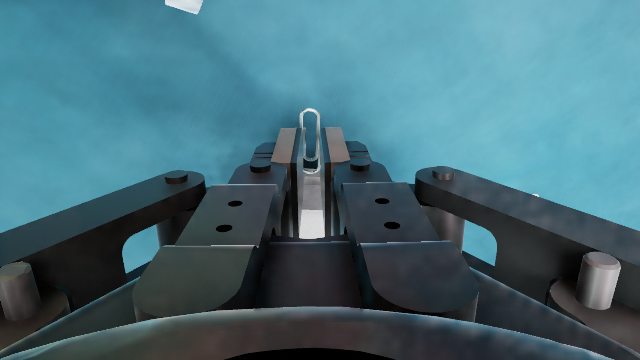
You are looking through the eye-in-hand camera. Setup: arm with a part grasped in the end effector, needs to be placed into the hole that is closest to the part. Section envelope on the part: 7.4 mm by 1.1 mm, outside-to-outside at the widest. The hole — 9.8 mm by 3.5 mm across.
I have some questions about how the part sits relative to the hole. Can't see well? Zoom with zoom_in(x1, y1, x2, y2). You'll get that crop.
zoom_in(260, 80, 370, 190)
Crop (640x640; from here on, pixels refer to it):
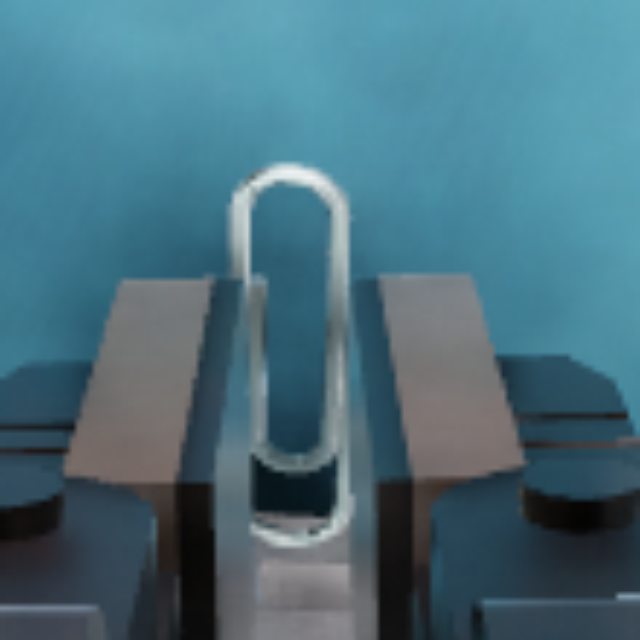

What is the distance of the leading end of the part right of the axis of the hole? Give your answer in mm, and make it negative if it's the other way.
-3.7

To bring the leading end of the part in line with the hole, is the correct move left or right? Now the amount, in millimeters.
Right, 3.7 mm

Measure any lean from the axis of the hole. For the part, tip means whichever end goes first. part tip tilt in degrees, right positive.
13

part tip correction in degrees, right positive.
-13

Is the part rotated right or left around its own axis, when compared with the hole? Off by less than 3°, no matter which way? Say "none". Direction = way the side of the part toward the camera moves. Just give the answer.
Left

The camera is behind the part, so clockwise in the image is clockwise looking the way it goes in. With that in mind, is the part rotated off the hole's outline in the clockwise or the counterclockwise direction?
It's rotated off in the clockwise direction.

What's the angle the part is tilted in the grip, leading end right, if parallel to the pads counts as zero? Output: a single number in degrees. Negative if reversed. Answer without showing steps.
-3

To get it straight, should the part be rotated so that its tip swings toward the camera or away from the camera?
Away from the camera

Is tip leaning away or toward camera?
toward

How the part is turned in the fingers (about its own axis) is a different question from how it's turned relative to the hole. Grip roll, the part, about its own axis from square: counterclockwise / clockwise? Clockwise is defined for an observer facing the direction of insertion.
Clockwise

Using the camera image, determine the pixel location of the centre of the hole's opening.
[337, 586]

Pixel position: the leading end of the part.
[289, 543]

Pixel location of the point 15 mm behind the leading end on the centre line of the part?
[295, 353]

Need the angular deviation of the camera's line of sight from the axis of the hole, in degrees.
39°

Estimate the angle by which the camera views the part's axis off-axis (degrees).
46°

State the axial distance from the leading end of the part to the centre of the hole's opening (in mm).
3.0 mm

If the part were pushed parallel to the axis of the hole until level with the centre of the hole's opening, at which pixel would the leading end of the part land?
[278, 573]

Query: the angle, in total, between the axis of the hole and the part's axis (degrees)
14°
